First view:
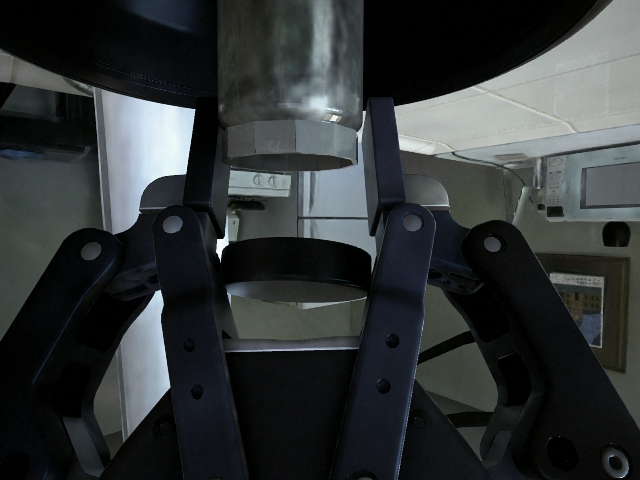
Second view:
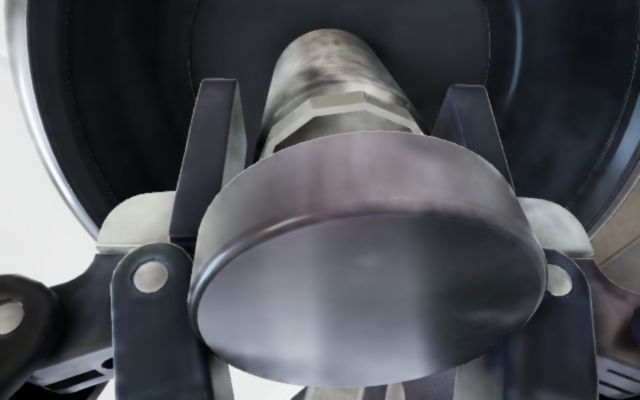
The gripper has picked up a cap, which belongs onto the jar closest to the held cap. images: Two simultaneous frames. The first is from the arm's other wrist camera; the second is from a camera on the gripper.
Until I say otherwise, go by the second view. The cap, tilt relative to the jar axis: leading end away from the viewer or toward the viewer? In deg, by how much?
Toward, 17.8°
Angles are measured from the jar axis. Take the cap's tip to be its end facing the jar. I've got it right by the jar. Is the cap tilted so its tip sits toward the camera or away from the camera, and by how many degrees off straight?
Tip toward the camera, 17.8°
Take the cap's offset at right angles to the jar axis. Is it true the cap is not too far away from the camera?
Yes
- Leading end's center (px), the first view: (297, 256)
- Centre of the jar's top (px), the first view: (291, 163)
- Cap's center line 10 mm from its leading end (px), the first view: (295, 289)
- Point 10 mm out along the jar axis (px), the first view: (291, 198)
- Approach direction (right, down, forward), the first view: [0.00, -1.00, -0.04]
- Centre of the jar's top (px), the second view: (348, 196)
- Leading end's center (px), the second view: (357, 253)
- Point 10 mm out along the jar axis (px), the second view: (353, 222)
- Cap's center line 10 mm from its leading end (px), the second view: (366, 316)
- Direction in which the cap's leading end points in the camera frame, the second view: [-0.06, -0.73, 0.68]
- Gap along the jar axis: 27 mm
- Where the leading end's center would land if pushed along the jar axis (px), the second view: (343, 171)
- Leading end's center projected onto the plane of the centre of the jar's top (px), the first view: (297, 166)
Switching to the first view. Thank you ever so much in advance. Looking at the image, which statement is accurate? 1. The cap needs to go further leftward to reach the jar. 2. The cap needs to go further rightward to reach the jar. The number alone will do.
1
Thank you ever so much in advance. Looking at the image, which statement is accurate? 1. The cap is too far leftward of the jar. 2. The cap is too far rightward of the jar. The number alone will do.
2
